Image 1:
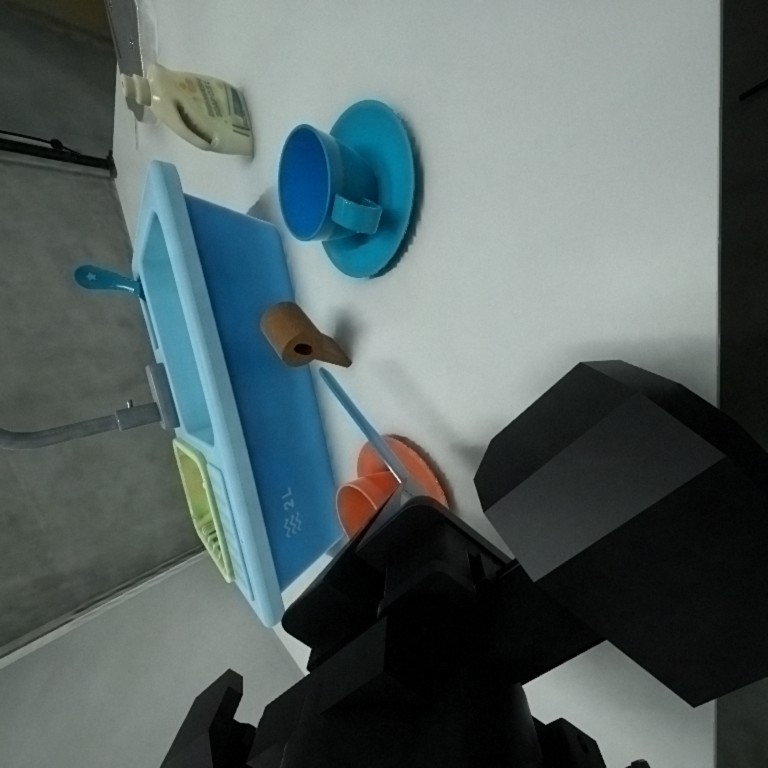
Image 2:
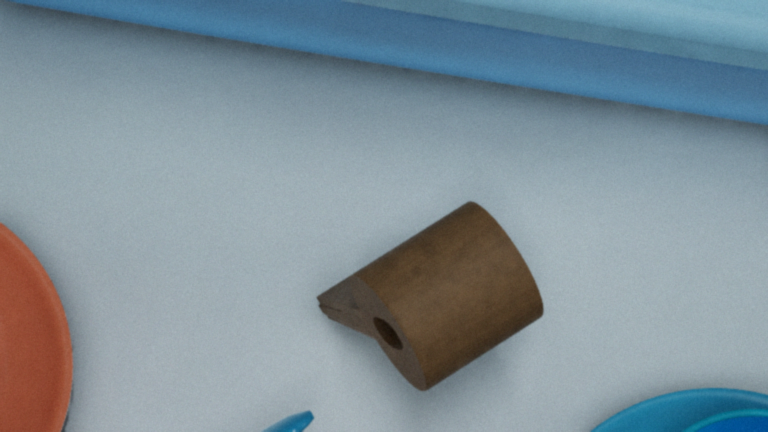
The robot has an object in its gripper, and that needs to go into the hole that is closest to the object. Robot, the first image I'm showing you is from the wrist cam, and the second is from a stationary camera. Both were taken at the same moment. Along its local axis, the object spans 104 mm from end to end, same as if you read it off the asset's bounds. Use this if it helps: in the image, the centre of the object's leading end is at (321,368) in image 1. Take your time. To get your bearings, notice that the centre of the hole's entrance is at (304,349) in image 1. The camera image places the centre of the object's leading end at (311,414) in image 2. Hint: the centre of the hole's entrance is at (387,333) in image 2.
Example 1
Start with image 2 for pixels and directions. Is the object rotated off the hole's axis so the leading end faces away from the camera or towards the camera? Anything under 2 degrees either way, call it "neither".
towards

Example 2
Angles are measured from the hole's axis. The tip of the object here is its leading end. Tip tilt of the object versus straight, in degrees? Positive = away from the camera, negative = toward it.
-3.6°

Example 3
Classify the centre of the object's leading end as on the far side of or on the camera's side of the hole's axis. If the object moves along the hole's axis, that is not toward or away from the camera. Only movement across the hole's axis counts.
camera's side

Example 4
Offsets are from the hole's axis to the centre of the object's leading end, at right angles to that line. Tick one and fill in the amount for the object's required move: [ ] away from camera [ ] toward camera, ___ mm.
Away from camera, 5.5 mm

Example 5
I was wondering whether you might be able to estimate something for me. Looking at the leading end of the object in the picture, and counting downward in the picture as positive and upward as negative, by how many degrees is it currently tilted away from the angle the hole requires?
+3.0°

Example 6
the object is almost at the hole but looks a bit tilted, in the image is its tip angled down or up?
its tip is angled down.

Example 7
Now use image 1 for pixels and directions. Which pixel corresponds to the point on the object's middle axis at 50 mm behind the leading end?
(367,429)

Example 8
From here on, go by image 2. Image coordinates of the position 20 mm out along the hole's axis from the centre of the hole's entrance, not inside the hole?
(316,378)

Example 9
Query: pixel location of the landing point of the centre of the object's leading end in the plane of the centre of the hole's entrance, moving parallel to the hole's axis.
(406,354)

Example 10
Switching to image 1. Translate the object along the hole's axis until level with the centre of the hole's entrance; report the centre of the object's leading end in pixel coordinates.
(301,341)
